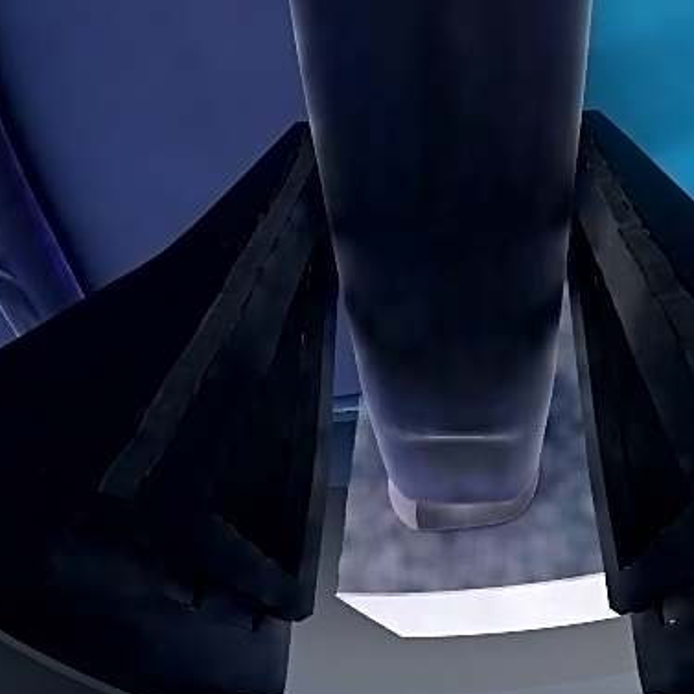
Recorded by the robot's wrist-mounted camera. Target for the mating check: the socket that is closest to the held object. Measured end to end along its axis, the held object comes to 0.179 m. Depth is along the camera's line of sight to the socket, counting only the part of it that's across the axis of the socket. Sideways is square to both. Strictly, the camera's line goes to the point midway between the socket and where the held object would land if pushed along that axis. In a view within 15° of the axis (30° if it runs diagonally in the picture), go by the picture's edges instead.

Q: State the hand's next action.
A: Swing the held object's tail end 10 deg left and 13 deg farther from the camera, pivoting on its leading end. Move the held object 3 mm left and 2 mm closer to the camera. Then guide it straight in.
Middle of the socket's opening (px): [462, 473]
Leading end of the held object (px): [461, 450]
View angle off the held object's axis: 21 deg
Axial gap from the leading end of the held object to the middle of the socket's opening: 6 mm
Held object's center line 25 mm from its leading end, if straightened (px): [425, 397]
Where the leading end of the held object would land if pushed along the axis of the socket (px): [469, 461]
